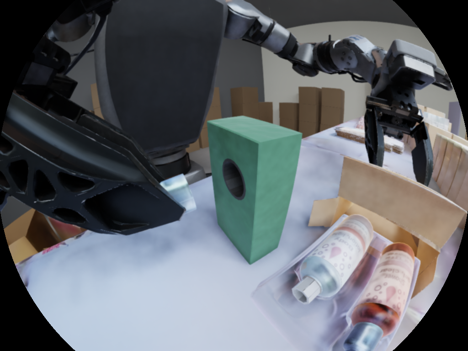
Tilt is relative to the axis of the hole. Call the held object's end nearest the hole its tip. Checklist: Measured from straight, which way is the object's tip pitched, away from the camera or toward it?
The tip is pitched 3.0° toward the camera.

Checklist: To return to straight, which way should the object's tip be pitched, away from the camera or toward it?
The tip should be pitched 3.0° away from the camera.

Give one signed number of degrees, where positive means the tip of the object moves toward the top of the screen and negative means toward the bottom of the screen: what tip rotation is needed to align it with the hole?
-2.8

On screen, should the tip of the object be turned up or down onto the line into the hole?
down

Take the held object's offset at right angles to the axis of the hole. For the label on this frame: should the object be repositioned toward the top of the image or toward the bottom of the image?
Bottom

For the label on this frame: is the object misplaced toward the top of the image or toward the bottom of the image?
Top
